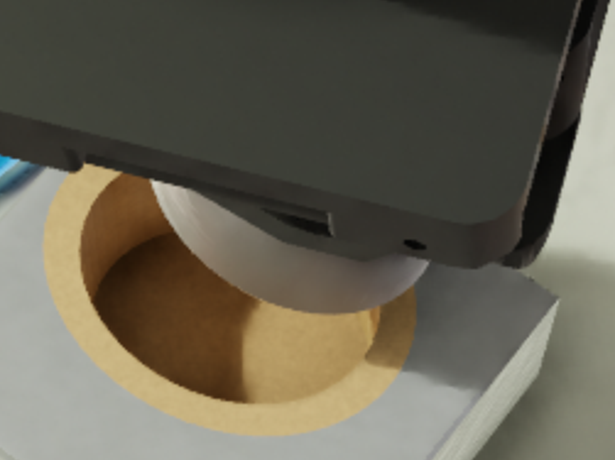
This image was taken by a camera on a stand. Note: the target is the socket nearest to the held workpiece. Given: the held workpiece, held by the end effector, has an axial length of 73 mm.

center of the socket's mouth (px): (230, 275)
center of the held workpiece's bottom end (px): (294, 182)
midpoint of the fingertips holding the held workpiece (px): (367, 113)
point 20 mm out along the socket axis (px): (230, 222)
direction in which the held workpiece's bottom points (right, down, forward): [-0.26, 0.27, 0.93]
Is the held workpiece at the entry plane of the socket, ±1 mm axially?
no
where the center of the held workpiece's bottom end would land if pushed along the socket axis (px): (292, 223)
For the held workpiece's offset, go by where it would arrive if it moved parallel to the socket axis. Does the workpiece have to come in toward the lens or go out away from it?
in
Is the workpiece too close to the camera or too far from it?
Too far
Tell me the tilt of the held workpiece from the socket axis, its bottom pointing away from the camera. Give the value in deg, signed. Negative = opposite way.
+9
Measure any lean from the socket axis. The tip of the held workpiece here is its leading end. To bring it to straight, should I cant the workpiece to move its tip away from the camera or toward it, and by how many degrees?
Tip toward the camera, 9°
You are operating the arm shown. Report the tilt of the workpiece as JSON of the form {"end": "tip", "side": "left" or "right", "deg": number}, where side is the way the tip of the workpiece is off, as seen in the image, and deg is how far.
{"end": "tip", "side": "left", "deg": 7}
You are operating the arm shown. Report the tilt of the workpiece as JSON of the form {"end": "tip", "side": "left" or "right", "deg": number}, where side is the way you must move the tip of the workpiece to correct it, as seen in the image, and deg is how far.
{"end": "tip", "side": "right", "deg": 7}
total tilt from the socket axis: 11°
